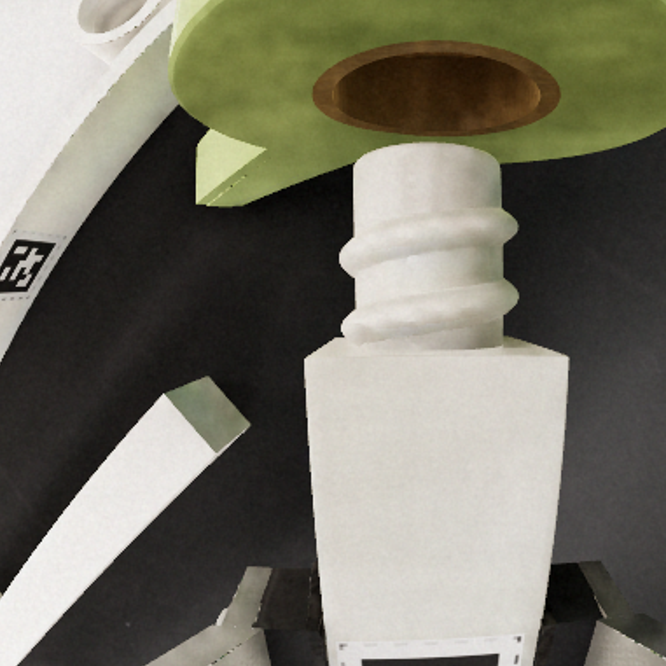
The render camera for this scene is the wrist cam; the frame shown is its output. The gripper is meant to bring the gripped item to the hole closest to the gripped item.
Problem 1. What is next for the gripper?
It's lined up and straight, so guide it straight in.
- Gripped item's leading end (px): (426, 161)
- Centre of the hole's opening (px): (436, 98)
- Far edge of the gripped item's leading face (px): (427, 178)
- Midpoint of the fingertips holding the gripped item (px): (426, 600)
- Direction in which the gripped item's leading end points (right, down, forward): [-0.02, -0.96, -0.28]
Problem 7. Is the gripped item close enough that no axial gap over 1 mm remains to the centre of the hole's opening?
No
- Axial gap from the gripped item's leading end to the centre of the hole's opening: 9.9 mm
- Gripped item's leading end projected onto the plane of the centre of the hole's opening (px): (425, 99)
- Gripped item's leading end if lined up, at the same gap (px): (437, 161)
